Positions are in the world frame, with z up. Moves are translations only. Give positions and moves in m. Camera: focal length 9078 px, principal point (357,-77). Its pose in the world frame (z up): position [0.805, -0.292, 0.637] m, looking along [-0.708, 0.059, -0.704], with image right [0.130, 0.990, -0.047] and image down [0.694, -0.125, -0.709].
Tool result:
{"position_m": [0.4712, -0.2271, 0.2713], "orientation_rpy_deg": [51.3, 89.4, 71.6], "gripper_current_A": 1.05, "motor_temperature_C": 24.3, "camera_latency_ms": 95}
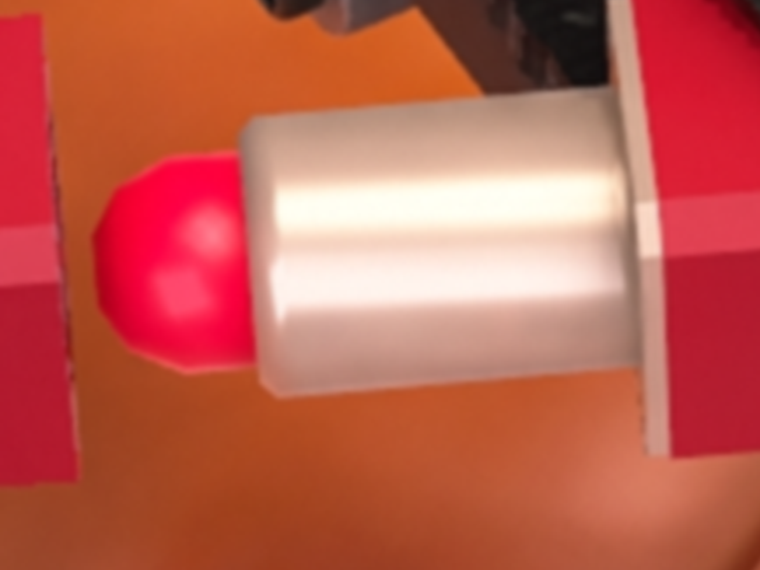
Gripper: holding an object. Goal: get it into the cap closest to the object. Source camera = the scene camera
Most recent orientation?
[51.3, 89.4, 71.6]
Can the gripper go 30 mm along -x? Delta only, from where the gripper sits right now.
[-0.0300, 0.0000, 0.0000]
